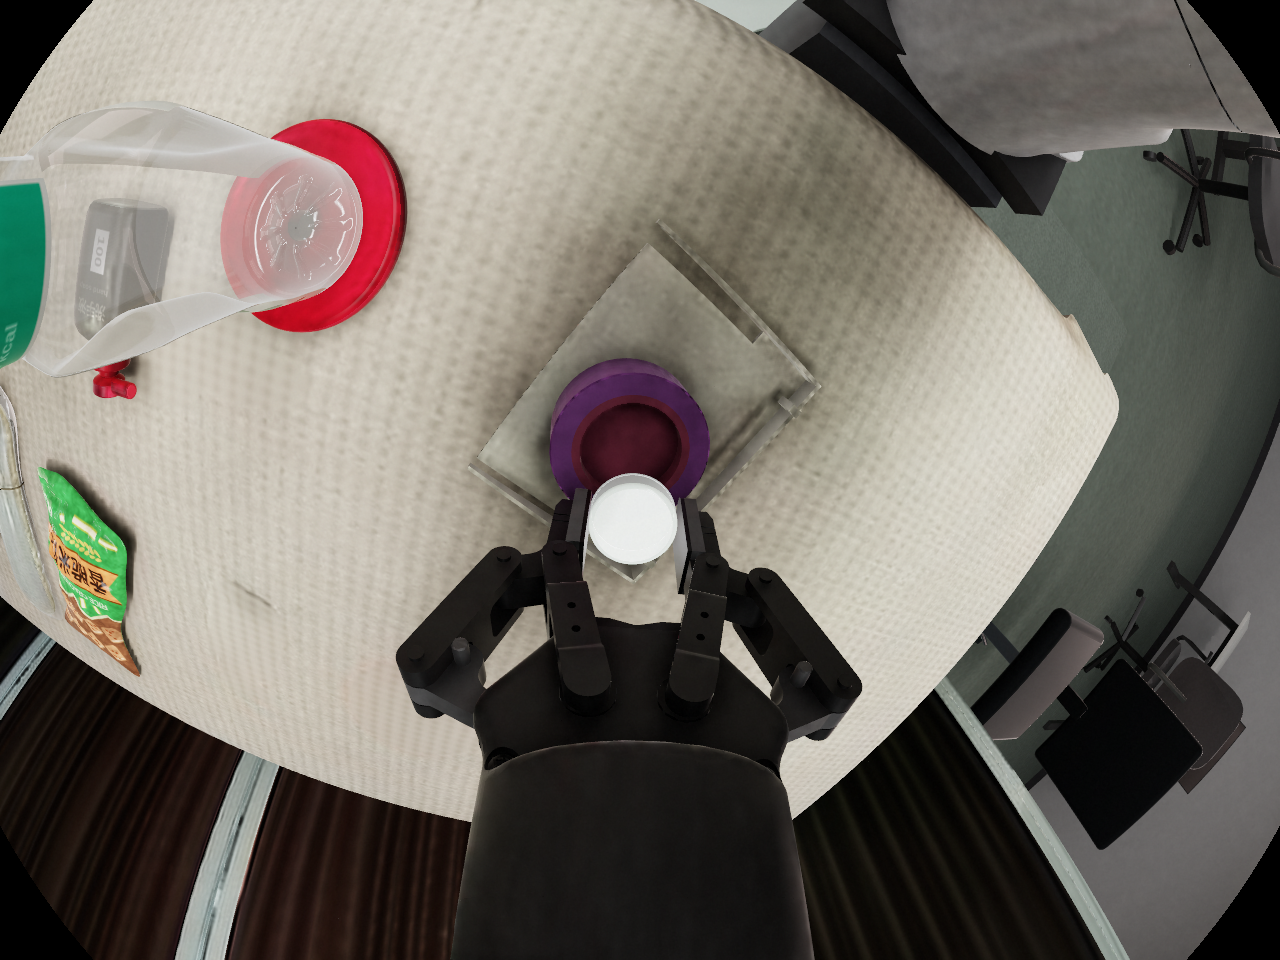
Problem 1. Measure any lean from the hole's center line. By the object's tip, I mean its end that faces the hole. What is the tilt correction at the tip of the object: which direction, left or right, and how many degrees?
Left, 4.9°
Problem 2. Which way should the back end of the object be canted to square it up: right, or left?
It should be canted right.
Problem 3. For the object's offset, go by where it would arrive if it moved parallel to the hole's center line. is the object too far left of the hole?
yes
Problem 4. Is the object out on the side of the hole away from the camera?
Yes
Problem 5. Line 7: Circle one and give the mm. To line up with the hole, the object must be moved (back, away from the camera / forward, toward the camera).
Forward, toward the camera, 26.2 mm
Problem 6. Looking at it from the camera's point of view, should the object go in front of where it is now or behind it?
front
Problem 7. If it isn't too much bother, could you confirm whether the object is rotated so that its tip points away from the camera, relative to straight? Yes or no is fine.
Yes
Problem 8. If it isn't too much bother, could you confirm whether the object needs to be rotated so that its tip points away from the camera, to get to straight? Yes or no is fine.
No
